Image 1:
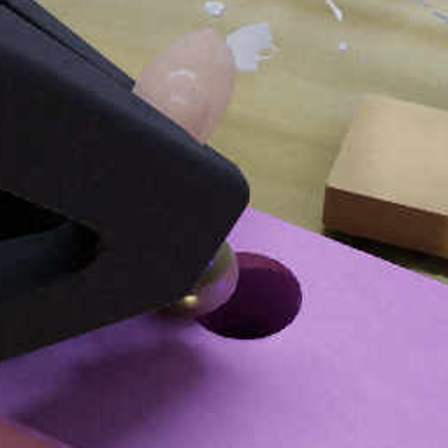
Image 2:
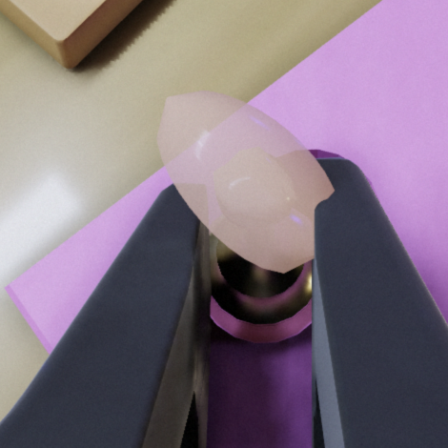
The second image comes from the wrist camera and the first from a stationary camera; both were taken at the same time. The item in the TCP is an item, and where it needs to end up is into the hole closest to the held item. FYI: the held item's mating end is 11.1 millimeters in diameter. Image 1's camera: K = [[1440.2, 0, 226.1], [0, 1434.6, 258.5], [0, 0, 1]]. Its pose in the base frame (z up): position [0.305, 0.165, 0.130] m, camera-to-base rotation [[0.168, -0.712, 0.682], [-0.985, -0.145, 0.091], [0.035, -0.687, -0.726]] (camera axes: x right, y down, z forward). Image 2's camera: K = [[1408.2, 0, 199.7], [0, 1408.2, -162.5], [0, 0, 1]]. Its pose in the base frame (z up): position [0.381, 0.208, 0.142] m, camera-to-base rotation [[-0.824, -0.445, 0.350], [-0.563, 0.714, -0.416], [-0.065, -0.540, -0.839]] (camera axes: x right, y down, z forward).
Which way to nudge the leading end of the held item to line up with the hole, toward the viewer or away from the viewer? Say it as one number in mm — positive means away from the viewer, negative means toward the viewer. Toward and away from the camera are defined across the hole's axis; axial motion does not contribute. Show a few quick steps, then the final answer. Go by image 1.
Image 1: lower end at (181, 277), hole at (243, 294)
Image 2: lower end at (263, 274), hole at (311, 216)
Let g be the gap along the axis, d the offset away from image 1's camera, and s the offset to the right in image 1
s ≈ -6.2 mm
In image 1 it looks 1.3 mm out along the axis: 0.67 g + 0.74 d + 0.02 s = 1.3
In image 2 it looks -4.0 mm across the axis (right is positive): -0.92 d + 0.39 s = -4.0
Solving: g = 0.2 mm, d = 1.7 mm
So: -1.7

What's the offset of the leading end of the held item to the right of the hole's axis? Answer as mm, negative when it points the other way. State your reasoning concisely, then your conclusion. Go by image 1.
Lower end at (181, 277), hole at (243, 294)
Gap along the axis ≈ 0.3 mm
Pushed straight in, it lands at (181, 279)
Its miss has a component of 61.9 px to the left
Scale that way ≈ 10.0 px/mm
Offset = 61.9 / 10.0 = 6.2 mm
So: -6.2

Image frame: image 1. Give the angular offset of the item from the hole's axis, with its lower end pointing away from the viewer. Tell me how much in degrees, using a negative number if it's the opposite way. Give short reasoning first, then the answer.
If it were straight, the item would be seen about 43° from end-on
It's seen about 42° from end-on
Its tail end leans 43 - 42 = 1° toward the viewer, so its lower end points away from the viewer
So: 1

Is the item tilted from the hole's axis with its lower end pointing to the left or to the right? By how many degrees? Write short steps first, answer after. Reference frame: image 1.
Lower end at (181, 277)
20 mm back along its center line: (180, 129)
If it were straight, that would be at (184, 128)
The difference has a component of 3.8 px to the left
At about 11.1 px/mm, that's 3.8 / 11.1 = 0.3 mm
Its tail end leans asin(0.3 / 20) = 1° that way, so its lower end points to the right
So: 1° right
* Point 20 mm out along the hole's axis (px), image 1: (252, 145)
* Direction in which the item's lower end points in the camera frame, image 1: [-0.02, 0.68, 0.73]
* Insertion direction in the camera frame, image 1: [-0.03, 0.69, 0.73]
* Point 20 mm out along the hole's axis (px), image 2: (312, 130)
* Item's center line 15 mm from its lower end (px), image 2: (257, 221)
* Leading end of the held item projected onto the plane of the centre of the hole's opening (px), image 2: (263, 274)

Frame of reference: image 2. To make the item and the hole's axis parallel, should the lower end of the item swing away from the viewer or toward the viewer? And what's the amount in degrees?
1° toward
